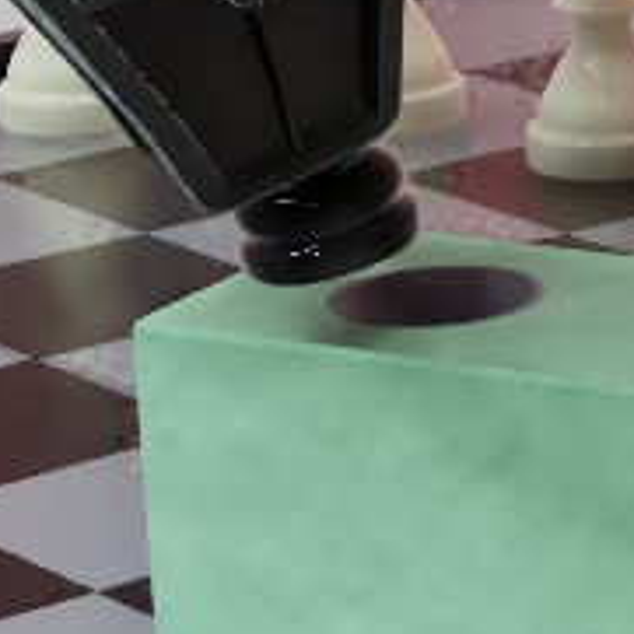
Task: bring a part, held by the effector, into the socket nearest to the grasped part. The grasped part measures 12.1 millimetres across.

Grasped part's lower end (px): (335, 250)
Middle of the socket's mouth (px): (435, 296)
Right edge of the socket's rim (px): (535, 290)
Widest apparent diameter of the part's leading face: 185 px
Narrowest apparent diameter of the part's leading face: 62 px
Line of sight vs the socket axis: 74°
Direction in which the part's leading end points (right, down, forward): [0.28, 0.90, 0.32]
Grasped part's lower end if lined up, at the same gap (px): (430, 216)
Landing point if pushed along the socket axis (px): (341, 331)
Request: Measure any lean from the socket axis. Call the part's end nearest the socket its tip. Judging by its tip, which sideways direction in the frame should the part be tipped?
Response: Left
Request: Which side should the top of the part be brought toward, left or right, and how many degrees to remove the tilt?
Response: Right, 12°
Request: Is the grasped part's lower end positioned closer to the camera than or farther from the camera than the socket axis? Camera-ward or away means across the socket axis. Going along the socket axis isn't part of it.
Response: Closer
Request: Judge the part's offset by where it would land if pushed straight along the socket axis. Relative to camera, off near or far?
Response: Near
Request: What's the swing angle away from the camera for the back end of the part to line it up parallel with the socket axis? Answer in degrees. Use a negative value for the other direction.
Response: 4
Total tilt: 12°
